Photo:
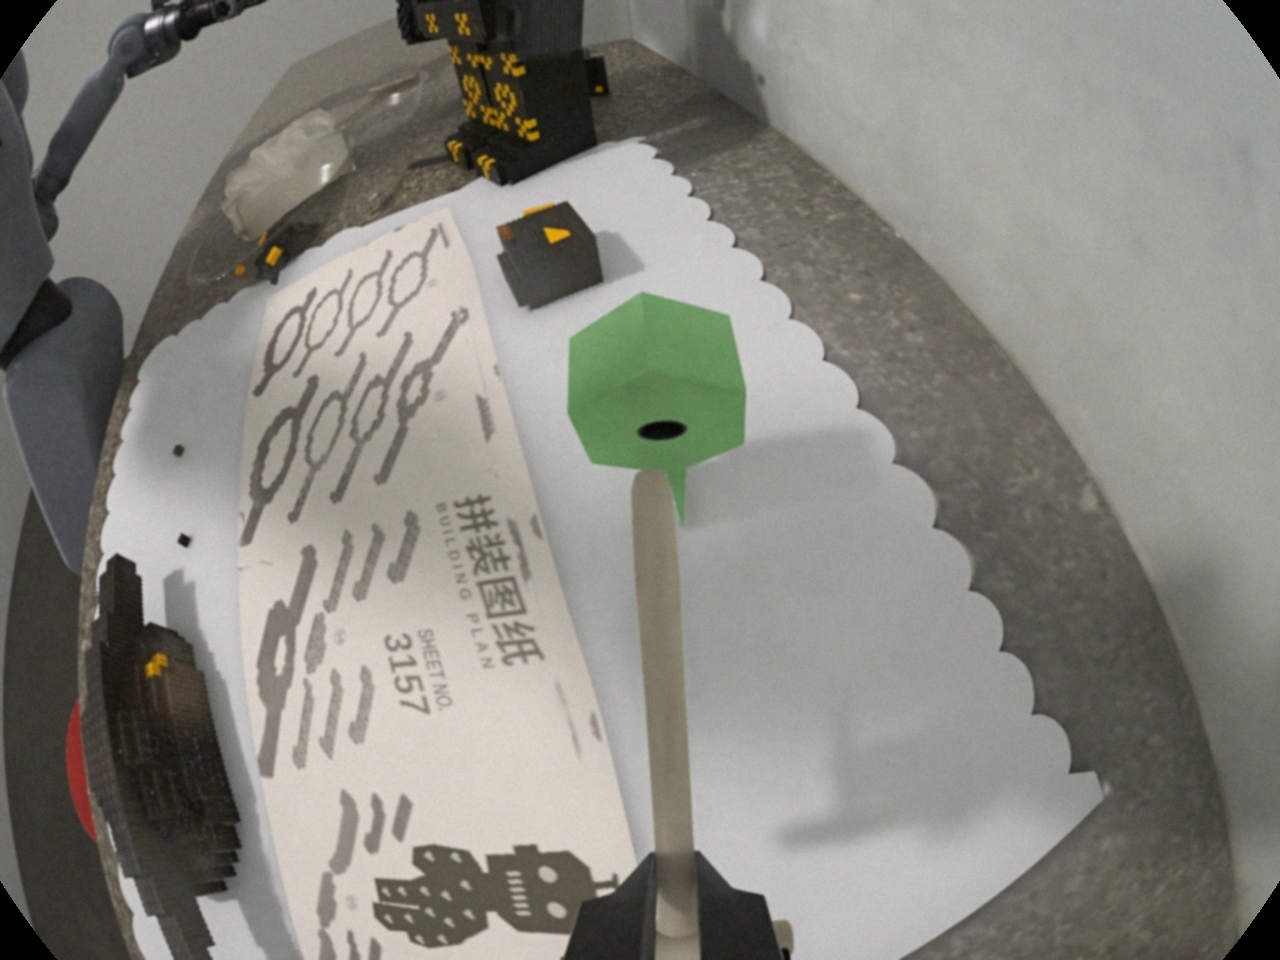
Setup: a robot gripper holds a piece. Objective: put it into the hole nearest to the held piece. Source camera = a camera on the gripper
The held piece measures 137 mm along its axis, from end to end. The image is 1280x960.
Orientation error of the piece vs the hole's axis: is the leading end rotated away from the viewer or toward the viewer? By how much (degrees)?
Toward, 1 degree

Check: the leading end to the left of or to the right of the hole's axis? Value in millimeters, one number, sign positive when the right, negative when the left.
-4.6

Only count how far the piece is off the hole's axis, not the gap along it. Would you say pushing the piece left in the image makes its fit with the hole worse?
Yes

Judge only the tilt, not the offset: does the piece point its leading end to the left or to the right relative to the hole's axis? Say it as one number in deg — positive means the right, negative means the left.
0

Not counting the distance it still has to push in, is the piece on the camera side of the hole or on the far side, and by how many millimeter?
On the camera side, 3.8 mm.

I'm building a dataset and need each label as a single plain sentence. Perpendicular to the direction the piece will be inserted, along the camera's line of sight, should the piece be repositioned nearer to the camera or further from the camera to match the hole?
It should be repositioned further from the camera.
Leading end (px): (649, 471)
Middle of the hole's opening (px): (662, 430)
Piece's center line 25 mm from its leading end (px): (655, 554)
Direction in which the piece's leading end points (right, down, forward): [-0.05, -0.89, 0.45]
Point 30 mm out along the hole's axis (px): (670, 521)
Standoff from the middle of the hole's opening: 15.6 mm
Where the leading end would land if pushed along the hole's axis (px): (646, 425)
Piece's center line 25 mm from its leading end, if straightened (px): (656, 554)
